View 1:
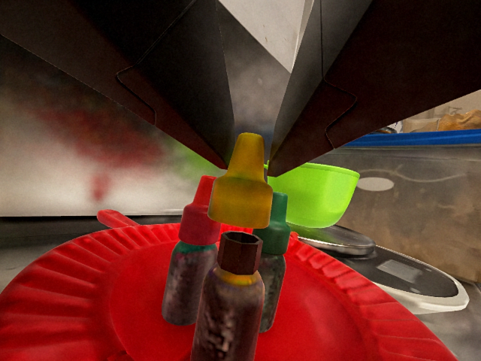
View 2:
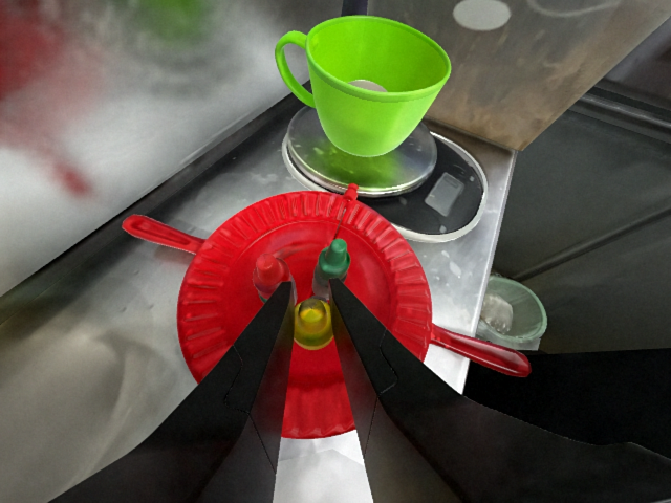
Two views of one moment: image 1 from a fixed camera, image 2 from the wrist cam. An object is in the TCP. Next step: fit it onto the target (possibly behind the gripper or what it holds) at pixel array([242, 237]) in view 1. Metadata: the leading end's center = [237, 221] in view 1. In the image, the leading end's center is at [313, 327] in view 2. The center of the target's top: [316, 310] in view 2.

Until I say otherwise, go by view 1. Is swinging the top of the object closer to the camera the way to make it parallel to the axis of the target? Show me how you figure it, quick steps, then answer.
If it were straight, the object would be seen about 78° from end-on
It's seen about 80° from end-on
Its top leans 80 - 78 = 2° farther from the camera, so its leading end points closer to the camera
So: Yes

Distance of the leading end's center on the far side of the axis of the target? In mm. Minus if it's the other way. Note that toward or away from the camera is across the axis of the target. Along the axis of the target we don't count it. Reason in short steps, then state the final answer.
View 1: leading end at [237, 221], target at [242, 237]
View 2: leading end at [313, 327], target at [316, 310]
Let g be the gap along the axis, d the offset away from view 1's camera, and s the offset to the right in view 1
s ≈ -2.7 mm
In view 1 it looks 4.8 mm out along the axis: 0.96 g + 0.28 d = 4.8
In view 2 it looks -7.9 mm out along the axis: 0.22 g + 0.96 d + 0.17 s = -7.9
Solving: g = 7.8 mm, d = -9.5 mm
So: -9.5

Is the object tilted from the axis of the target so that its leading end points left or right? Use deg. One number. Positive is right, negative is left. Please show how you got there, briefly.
Leading end at [237, 221]
30 mm back along its center line: [251, 136]
If it were straight, that would be at [252, 136]
The difference has a component of 0.8 px left
At about 2.86 px/mm, that's 0.8 / 2.86 = 0.3 mm
Its top leans asin(0.3 / 30) = 1° that way, so its leading end points right
So: 1
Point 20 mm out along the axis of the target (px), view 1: [250, 187]
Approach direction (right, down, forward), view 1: [-0.17, 0.99, 0.00]
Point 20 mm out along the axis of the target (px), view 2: [316, 300]
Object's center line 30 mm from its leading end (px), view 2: [312, 310]
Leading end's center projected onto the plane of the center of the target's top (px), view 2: [313, 329]
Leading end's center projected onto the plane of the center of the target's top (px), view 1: [233, 243]
